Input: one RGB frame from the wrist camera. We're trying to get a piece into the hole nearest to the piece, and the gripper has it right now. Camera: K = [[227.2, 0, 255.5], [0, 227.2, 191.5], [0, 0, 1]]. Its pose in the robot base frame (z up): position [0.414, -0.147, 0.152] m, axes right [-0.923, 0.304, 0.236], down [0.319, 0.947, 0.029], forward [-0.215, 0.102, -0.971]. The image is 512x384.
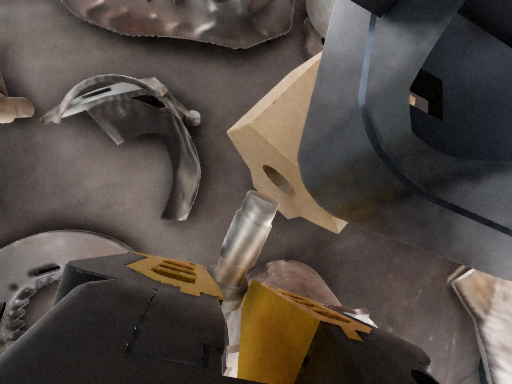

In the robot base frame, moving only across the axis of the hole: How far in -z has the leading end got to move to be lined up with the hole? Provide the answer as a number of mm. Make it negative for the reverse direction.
2
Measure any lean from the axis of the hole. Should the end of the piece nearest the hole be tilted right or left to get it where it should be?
right
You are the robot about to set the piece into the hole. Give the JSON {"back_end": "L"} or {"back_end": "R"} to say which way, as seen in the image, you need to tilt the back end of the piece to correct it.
{"back_end": "L"}
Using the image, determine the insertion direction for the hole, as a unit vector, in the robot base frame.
[-0.90, -0.44, 0.00]
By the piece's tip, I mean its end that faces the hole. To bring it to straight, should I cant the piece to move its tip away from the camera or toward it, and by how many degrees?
Tip away from the camera, 19°
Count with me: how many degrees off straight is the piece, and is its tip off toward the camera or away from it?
19 degrees, toward the camera.
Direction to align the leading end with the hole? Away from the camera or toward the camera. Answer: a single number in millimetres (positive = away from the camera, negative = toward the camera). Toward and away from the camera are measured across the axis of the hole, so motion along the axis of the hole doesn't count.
2
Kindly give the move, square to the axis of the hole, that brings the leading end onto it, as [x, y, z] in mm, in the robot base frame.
[-0.1, 0.2, -1.8]
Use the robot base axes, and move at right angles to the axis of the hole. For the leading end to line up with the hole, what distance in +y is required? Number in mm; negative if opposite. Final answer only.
0
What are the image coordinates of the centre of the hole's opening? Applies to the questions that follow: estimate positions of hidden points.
(278, 181)
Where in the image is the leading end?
(264, 196)
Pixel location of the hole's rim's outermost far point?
(275, 184)
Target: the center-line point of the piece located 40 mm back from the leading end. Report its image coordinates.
(227, 279)
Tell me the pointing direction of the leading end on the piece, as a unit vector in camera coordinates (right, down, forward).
[0.40, -0.90, -0.16]
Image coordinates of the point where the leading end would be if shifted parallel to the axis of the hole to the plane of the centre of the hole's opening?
(279, 180)
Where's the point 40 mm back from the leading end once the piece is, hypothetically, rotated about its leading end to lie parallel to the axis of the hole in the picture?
(192, 270)
